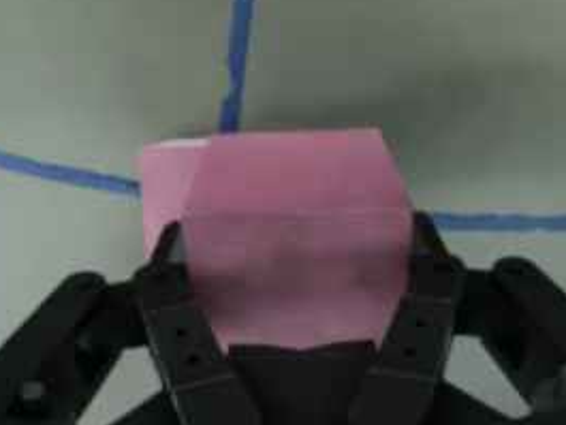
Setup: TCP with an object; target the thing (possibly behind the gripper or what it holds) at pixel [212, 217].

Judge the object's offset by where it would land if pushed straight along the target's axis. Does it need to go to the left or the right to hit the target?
left
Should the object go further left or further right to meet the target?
left
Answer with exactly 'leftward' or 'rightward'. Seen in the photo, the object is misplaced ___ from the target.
rightward
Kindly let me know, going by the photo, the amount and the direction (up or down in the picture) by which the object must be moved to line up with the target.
Down, 9.8 mm
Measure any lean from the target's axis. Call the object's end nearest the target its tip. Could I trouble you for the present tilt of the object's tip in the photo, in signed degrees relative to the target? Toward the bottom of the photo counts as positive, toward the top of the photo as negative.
-18.0°
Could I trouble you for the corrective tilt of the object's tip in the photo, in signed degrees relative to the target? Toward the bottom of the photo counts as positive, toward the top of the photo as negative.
+18.0°
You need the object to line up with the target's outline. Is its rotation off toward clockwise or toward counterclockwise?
It's off toward clockwise.
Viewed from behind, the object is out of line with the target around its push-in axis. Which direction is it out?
Clockwise
